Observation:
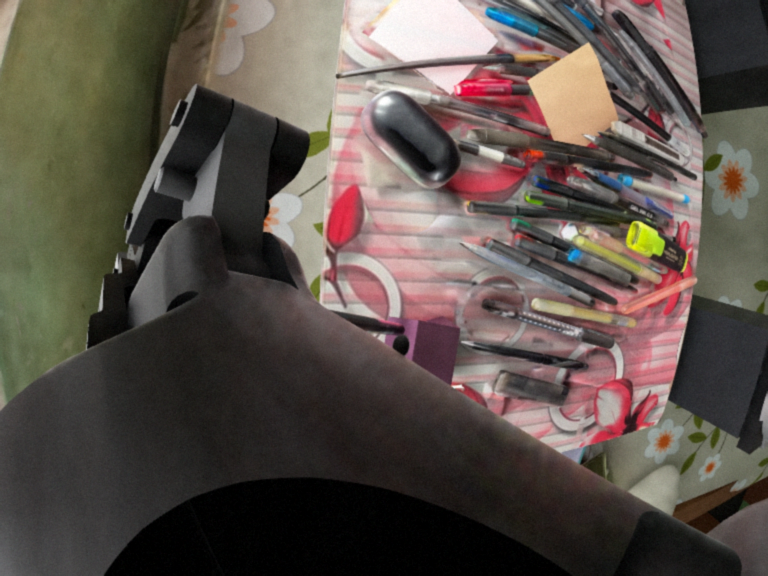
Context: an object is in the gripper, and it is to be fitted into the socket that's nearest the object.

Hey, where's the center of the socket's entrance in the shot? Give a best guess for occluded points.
(400, 345)
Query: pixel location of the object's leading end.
(401, 330)
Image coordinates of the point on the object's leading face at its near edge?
(405, 330)
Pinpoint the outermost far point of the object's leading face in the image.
(397, 329)
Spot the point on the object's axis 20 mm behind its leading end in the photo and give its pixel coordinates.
(377, 326)
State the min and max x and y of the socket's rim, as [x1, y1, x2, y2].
[393, 335, 409, 356]
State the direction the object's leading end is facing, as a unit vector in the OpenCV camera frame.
[0.74, 0.19, 0.64]
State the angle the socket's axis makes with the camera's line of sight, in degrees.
43
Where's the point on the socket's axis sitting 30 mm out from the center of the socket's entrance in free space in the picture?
(364, 341)
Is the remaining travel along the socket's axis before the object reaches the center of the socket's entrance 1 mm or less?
Yes
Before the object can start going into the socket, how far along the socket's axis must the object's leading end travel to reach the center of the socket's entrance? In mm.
0.5 mm
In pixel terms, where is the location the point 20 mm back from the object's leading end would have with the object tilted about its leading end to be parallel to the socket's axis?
(378, 326)
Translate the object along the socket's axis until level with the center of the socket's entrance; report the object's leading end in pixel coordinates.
(402, 330)
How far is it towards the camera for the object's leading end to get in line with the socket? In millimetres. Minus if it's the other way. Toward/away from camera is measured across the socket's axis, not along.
0.6
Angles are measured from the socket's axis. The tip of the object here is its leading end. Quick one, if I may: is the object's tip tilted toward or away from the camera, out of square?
Toward
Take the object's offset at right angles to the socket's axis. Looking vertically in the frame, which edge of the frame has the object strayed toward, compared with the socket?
The top edge
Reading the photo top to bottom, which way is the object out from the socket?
Toward the top
